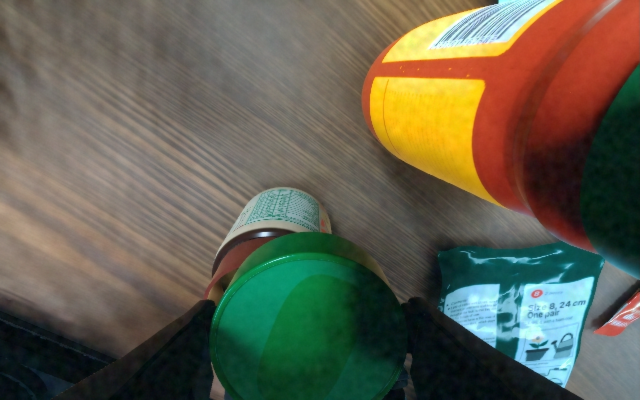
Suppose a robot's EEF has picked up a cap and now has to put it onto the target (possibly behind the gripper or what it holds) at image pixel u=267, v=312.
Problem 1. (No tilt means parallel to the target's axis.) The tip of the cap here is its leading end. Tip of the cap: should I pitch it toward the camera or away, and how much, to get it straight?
Toward, 13°

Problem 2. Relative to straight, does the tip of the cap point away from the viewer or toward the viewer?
away

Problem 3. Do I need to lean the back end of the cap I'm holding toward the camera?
No.

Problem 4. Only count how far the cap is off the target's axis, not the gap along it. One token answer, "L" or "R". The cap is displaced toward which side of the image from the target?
R

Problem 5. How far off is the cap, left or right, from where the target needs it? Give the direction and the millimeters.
17.9 mm right

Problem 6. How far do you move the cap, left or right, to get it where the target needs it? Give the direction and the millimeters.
17.9 mm left

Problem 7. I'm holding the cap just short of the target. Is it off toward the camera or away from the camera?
It's off toward the camera.
